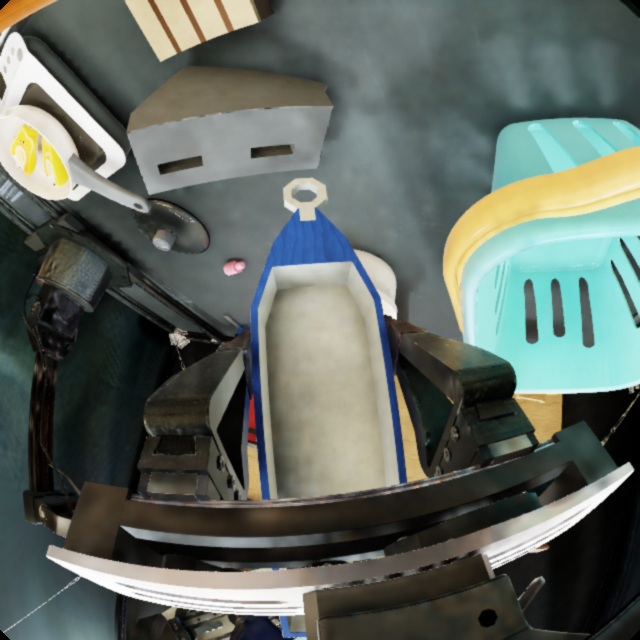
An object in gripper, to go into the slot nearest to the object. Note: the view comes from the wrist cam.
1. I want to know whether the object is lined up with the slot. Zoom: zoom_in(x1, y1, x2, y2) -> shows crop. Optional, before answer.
zoom_in(220, 120, 420, 320)
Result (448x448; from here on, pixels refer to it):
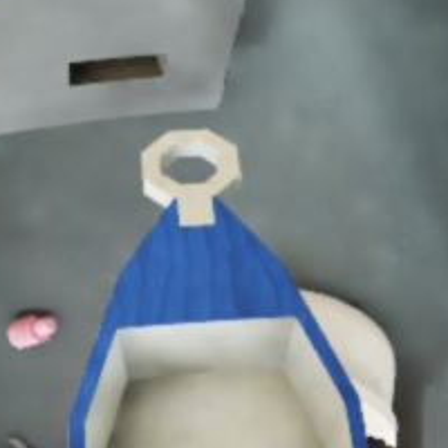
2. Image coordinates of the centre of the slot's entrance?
(118, 69)
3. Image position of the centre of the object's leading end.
(187, 137)
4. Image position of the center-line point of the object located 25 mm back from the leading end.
(194, 204)
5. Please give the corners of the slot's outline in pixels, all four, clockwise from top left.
(69, 63), (167, 53), (164, 76), (68, 86)
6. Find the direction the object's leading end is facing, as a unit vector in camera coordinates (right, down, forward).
[-0.10, -0.93, 0.34]
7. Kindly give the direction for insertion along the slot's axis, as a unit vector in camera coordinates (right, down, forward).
[-0.28, -0.92, 0.26]
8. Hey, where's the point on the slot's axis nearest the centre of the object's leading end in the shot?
(136, 129)
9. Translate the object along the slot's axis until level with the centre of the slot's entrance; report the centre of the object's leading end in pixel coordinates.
(166, 78)
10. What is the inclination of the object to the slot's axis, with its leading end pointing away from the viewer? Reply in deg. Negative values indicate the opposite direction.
6
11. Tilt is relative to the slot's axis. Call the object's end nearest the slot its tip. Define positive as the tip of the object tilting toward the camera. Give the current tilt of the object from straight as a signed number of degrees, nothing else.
-6
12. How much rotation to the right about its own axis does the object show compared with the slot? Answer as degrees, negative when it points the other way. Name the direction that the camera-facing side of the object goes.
-8
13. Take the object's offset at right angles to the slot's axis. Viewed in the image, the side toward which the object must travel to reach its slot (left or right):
Left
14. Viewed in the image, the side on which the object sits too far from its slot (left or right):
Right
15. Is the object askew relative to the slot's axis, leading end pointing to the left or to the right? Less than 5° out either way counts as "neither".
right
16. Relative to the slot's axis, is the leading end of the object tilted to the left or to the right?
right
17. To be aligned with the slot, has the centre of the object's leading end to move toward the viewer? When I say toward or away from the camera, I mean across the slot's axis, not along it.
yes
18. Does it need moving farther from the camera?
No.
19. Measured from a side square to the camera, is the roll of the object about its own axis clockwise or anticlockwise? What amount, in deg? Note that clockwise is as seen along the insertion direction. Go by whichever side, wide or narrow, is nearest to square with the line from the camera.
3° clockwise
